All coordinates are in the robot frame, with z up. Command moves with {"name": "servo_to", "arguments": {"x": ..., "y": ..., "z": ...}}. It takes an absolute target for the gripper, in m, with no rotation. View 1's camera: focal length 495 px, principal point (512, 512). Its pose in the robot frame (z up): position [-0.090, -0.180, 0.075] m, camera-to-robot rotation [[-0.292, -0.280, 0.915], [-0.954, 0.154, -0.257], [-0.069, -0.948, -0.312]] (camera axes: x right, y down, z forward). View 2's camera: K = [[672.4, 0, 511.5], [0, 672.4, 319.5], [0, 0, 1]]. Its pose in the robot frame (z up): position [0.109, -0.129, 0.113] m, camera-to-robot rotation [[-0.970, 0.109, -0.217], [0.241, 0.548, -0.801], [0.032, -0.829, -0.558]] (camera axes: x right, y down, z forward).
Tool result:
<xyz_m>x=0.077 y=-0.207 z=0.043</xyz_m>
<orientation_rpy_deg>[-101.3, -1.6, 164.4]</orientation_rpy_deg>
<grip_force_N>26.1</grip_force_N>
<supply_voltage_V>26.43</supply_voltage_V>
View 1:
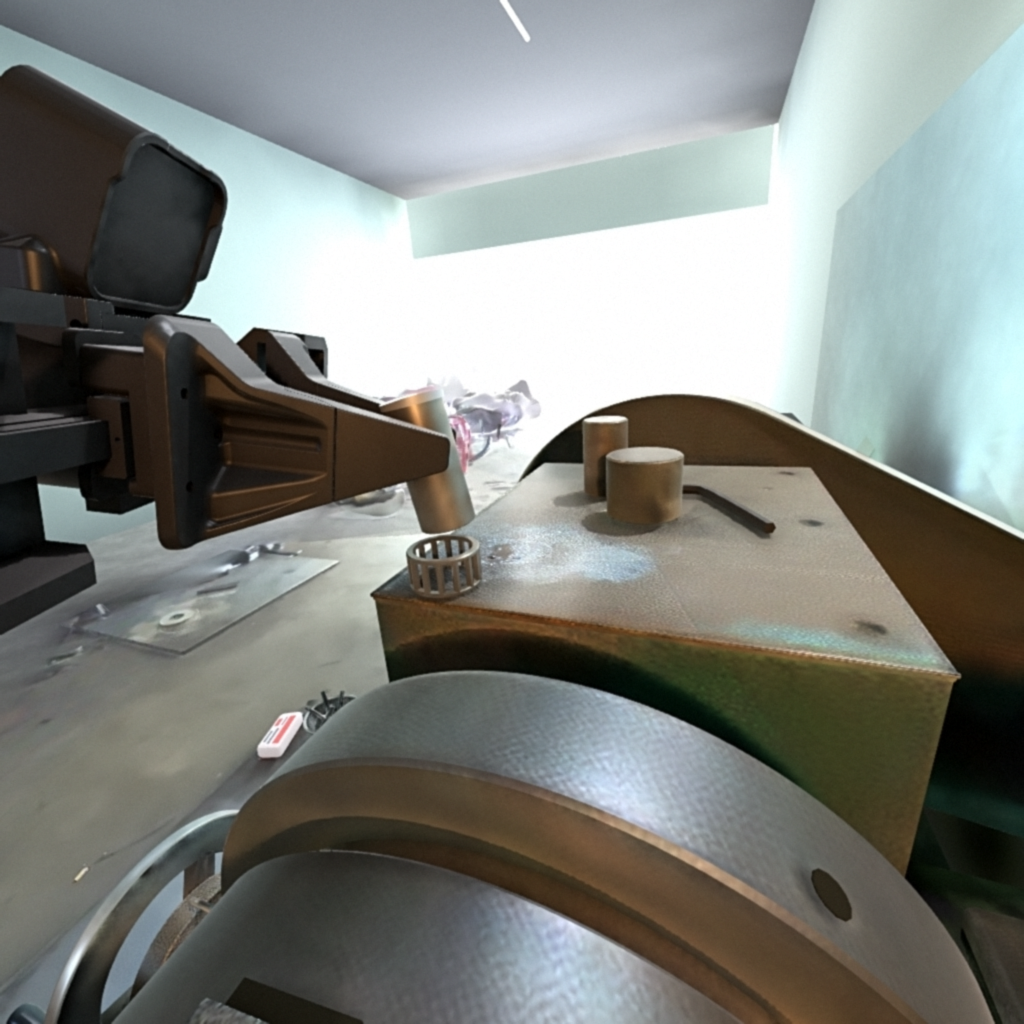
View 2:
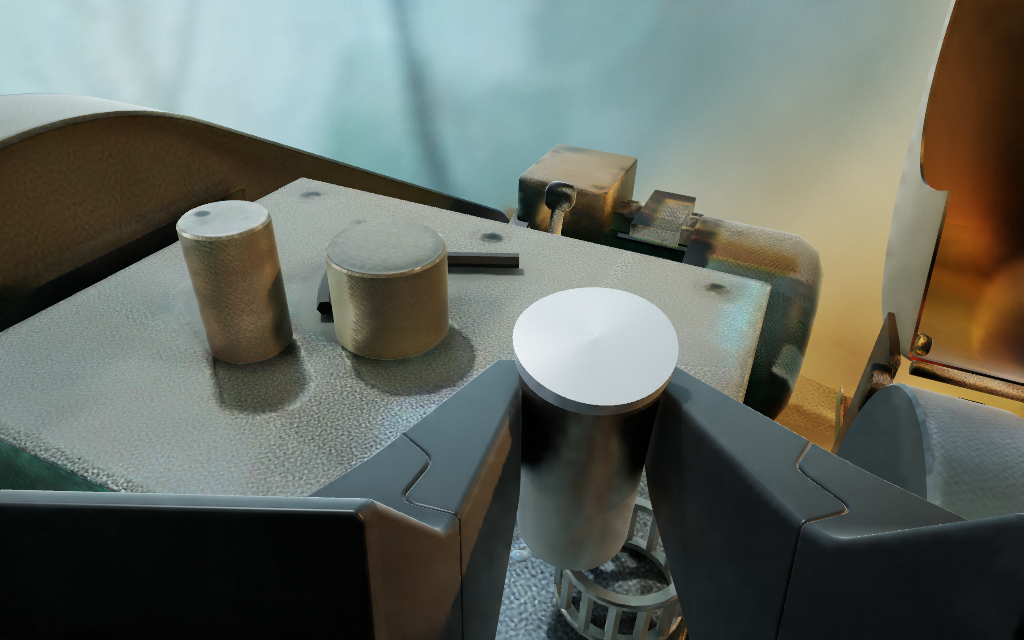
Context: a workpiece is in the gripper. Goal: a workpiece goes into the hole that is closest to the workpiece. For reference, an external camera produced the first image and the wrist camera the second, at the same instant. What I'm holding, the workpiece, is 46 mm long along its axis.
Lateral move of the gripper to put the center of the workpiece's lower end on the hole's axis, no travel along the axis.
{"name": "servo_to", "arguments": {"x": 0.068, "y": -0.203, "z": 0.043}}
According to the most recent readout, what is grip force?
26.1 N
